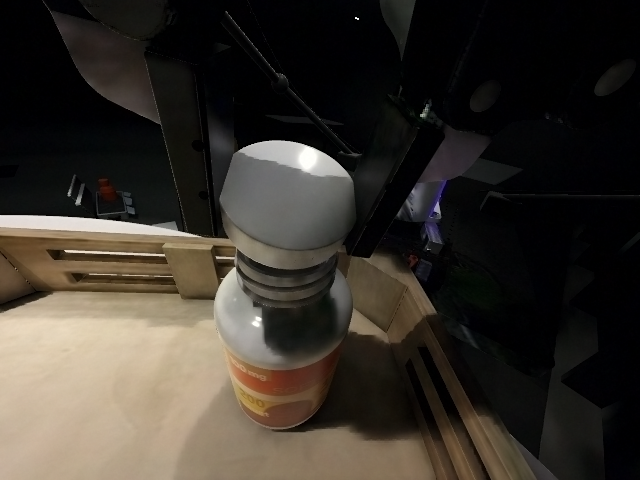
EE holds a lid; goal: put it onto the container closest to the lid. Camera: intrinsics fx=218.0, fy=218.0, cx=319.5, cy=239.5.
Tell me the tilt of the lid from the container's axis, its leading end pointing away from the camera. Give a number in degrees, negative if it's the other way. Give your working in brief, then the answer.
If it were straight, the lid would be seen about 63° from end-on
It's seen about 37° from end-on
Its rear end leans 63 - 37 = 26° towards the camera, so its leading end points away from the camera
Answer: +26
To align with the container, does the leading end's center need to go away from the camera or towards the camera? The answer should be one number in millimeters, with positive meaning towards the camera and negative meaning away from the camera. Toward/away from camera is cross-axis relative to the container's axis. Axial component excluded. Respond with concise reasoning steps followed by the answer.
Leading end at (288, 211), container at (287, 242)
Gap along the axis ≈ 12.6 mm
Pushed straight on, it lands at (287, 243)
Its miss has a component of 0.5 px towards the camera
Scale that way ≈ 1.65 px/mm
Offset = 0.5 / 1.65 = 0.3 mm
Answer: -0.3
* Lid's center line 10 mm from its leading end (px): (293, 190)
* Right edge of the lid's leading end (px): (347, 218)
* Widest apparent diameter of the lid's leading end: 128 px
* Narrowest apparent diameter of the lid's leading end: 101 px
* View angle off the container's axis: 54°
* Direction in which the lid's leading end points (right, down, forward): [-0.25, 0.49, 0.84]
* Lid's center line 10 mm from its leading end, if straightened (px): (289, 181)
